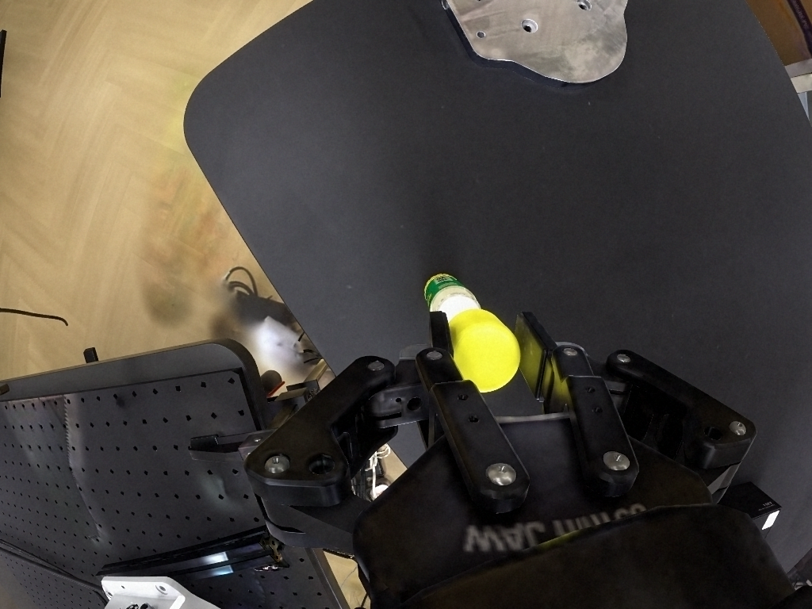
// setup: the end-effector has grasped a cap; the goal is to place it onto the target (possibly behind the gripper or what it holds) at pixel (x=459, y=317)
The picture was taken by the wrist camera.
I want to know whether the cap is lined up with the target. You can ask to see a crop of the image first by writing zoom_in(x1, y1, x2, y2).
zoom_in(420, 310, 540, 430)
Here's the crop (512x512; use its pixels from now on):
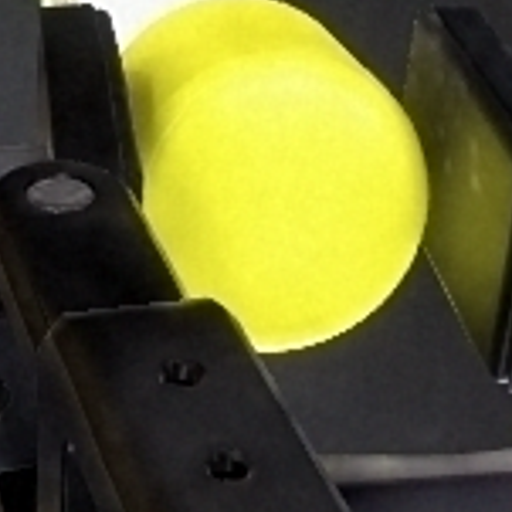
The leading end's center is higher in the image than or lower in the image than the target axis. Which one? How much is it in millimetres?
lower, 5 mm
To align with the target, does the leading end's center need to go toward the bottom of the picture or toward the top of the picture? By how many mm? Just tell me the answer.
up, 5 mm
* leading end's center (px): [231, 129]
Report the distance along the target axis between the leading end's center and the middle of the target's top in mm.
Can't tell exactly when looking along the axis: probably 13 to 35 mm. A look from the side would help.
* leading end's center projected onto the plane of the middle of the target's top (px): [192, 70]
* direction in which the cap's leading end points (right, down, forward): [0.01, -0.17, 0.98]
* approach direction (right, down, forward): [0.01, -0.16, 0.99]
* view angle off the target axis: 14°
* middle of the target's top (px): [168, 32]
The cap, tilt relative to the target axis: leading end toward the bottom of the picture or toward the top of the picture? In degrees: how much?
up, 1°
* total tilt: 1°
